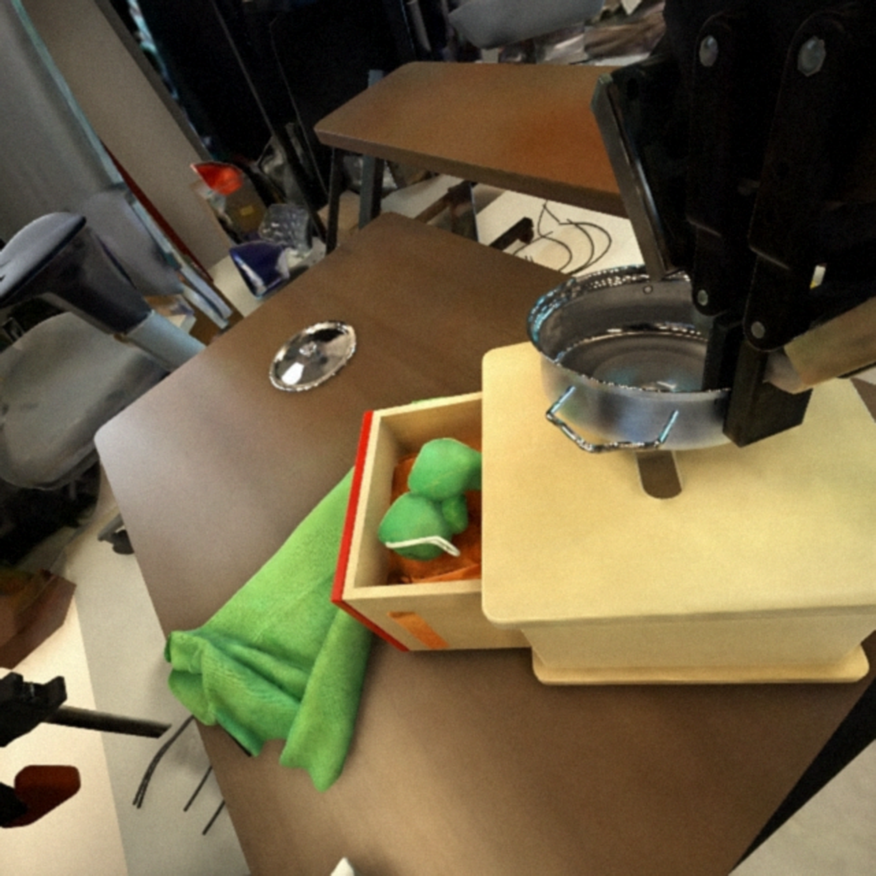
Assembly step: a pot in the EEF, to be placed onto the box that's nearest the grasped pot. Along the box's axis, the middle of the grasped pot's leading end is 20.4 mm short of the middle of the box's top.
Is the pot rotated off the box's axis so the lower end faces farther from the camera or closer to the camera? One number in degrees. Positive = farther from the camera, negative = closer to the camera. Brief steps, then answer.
If it were straight, the pot would be seen about 41° from end-on
It's seen about 57° from end-on
Its tail end leans 57 - 41 = 16° farther from the camera, so its lower end points closer to the camera
So: -16
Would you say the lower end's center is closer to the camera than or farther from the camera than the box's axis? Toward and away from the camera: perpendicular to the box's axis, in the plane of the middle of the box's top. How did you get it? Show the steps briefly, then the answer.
Lower end at [654, 383], box at [654, 436]
Gap along the axis ≈ 20.4 mm
Pushed straight on, it lands at [654, 414]
Its miss has a component of 21.9 px farther from the camera
Scale that way ≈ 1.87 px/mm
Offset = 21.9 / 1.87 = 11.7 mm
So: Farther
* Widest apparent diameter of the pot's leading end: 232 px
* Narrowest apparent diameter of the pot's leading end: 120 px
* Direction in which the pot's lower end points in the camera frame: [0.15, 0.77, 0.62]
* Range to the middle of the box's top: 23.2 cm
